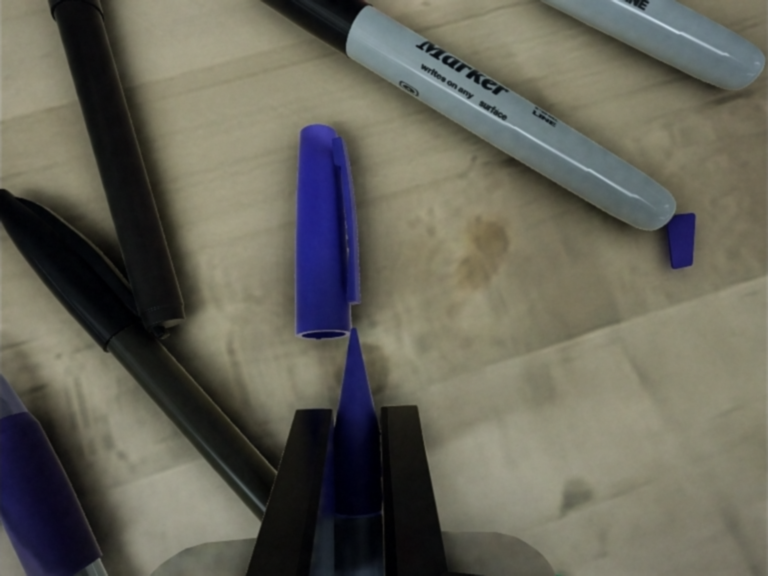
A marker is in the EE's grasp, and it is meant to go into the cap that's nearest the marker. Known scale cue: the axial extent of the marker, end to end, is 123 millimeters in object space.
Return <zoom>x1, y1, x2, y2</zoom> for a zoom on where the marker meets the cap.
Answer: <zoom>270, 250, 490, 470</zoom>
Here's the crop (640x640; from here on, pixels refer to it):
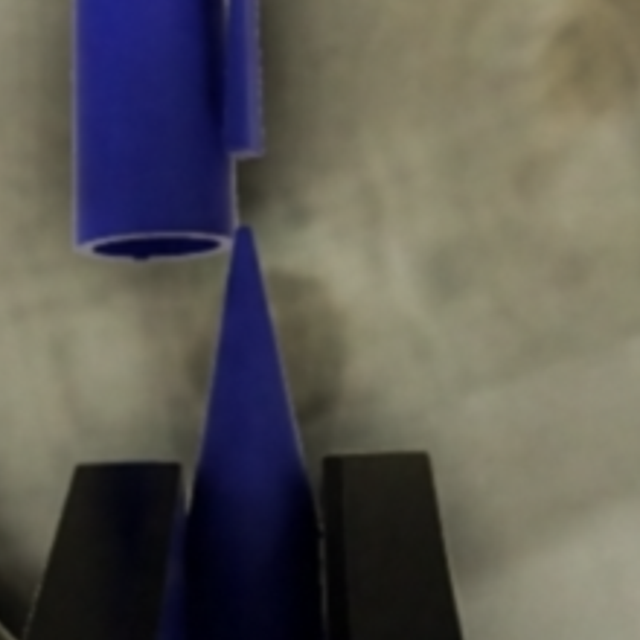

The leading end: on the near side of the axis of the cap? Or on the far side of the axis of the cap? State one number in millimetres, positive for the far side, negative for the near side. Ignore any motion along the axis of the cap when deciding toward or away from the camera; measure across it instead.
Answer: -9

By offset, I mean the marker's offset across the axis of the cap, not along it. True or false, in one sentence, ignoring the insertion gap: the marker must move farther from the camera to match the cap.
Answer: True, it must move farther from the camera.
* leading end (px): x=243, y=226
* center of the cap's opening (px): x=156, y=247
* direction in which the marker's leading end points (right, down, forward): [-0.05, -0.97, 0.25]

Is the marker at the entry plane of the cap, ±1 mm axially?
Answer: yes
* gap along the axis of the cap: 0 mm
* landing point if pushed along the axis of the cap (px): x=243, y=220
